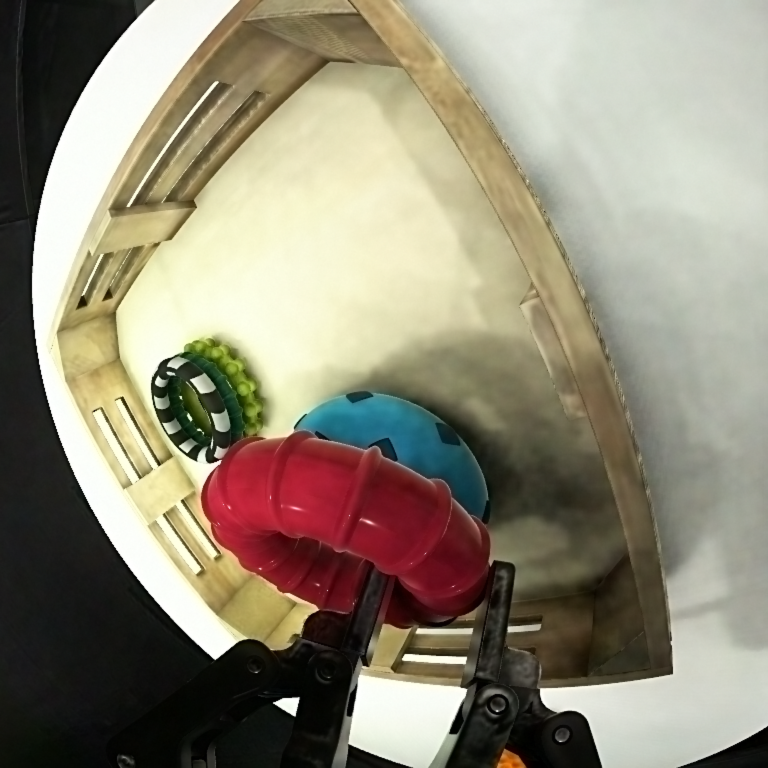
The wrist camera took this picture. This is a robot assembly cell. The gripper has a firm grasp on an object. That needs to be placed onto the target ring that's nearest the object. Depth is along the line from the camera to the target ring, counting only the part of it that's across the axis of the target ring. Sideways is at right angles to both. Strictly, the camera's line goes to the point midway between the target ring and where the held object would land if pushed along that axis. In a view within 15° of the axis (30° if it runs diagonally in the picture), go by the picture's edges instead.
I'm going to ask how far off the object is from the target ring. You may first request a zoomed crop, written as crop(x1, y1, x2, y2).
crop(210, 290, 660, 740)
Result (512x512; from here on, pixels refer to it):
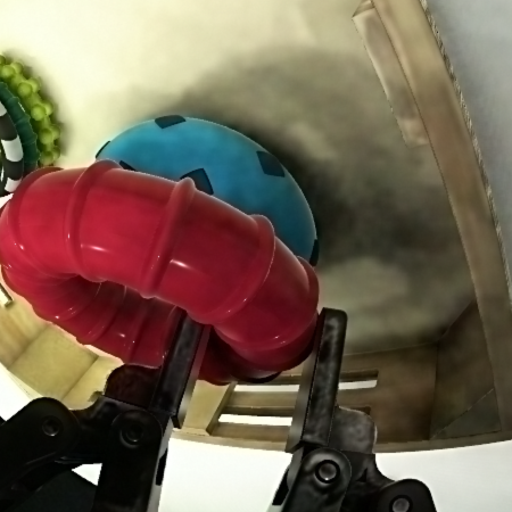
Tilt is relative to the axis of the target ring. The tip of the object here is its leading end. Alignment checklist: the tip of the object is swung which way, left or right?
left
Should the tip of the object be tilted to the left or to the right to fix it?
The tip should be tilted to the right.
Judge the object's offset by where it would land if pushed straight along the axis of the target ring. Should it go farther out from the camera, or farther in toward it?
Farther out from the camera, 23.8 mm.
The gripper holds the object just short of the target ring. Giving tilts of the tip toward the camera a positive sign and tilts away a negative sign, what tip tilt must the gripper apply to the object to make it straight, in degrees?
-11°
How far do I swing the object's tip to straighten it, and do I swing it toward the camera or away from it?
11°, away from the camera
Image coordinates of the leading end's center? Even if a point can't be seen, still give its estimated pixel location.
[165, 254]
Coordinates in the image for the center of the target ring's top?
[176, 257]
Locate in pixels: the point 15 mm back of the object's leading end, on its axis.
[148, 297]
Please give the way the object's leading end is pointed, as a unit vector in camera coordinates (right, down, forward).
[0.28, -0.63, 0.72]
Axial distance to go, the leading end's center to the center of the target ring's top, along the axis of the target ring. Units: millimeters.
21.5 mm
